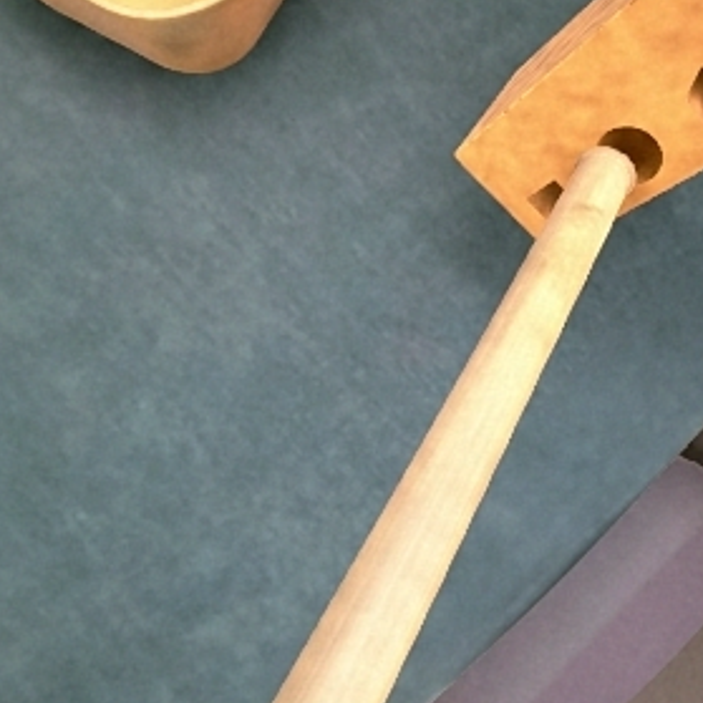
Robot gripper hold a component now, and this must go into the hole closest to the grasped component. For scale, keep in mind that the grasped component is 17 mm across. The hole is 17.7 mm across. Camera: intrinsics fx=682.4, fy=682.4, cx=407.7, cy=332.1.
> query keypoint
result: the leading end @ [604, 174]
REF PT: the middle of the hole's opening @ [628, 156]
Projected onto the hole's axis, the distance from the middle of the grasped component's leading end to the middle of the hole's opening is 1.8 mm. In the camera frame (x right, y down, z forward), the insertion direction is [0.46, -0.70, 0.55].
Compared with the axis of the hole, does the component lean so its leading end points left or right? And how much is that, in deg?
0 degrees
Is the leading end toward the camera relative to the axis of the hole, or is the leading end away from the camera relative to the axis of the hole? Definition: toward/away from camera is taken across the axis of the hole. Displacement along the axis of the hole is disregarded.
Away
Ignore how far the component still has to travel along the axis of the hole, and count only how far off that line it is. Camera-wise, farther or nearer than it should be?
Farther
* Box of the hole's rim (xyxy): [595, 126, 663, 184]
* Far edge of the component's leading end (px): [593, 196]
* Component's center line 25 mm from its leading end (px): [574, 230]
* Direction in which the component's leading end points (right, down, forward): [0.46, -0.70, 0.55]
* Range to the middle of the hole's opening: 19.6 cm
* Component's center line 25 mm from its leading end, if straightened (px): [574, 230]
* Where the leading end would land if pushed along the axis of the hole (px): [606, 170]
